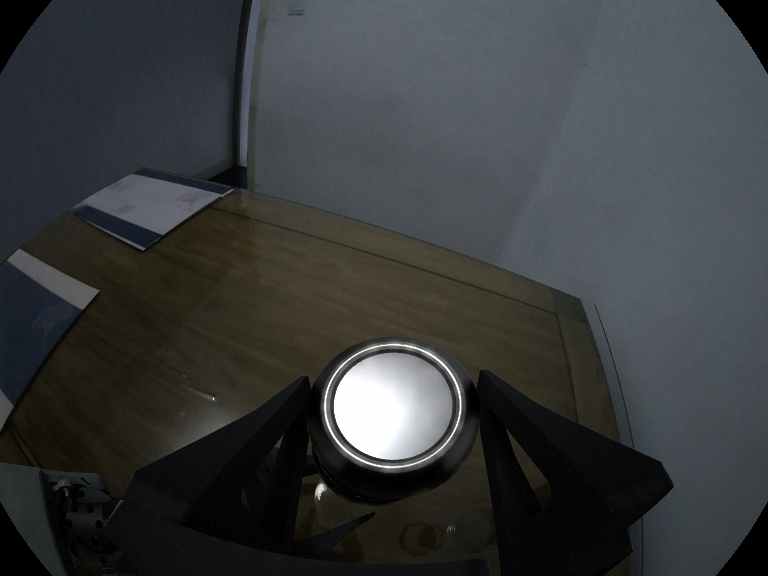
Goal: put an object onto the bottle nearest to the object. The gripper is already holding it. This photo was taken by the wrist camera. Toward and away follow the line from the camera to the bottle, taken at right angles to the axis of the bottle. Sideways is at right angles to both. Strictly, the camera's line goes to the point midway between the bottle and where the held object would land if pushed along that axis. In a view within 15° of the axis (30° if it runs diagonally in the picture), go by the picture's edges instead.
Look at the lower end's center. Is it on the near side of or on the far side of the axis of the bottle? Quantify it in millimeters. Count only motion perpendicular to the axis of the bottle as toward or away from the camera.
0.3 mm to the far side
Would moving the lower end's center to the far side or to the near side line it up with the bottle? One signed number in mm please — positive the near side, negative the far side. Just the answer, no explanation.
0.3
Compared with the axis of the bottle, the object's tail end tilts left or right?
Left
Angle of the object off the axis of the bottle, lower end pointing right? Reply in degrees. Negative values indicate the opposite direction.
10
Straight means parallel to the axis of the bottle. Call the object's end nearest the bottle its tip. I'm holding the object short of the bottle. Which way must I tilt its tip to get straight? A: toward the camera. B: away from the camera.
A
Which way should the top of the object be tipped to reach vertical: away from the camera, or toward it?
away
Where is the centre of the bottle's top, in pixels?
x=376, y=441
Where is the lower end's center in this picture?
x=393, y=414
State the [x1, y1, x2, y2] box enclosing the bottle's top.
[311, 387, 438, 503]
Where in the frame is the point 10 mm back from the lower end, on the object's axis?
x=393, y=404
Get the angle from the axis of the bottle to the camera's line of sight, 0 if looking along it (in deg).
22
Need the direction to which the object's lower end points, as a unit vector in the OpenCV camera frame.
[0.03, 0.70, 0.71]
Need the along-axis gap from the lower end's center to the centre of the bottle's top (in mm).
31.3
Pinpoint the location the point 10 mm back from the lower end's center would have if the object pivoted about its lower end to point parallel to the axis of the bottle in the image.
x=399, y=402
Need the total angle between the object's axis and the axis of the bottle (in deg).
14
